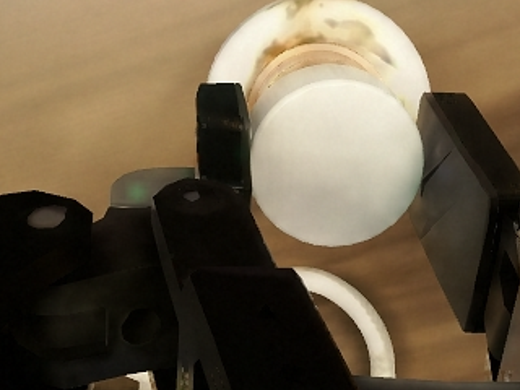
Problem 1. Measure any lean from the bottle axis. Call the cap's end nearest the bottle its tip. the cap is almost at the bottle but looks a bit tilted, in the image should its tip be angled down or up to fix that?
its tip should be angled down.
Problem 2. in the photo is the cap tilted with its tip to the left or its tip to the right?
left
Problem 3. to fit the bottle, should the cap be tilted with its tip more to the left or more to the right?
right
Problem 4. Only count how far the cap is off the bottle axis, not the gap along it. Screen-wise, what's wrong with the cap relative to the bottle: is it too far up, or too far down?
It's too far down on the screen.
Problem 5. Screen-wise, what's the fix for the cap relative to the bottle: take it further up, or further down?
Take it further up on the screen.
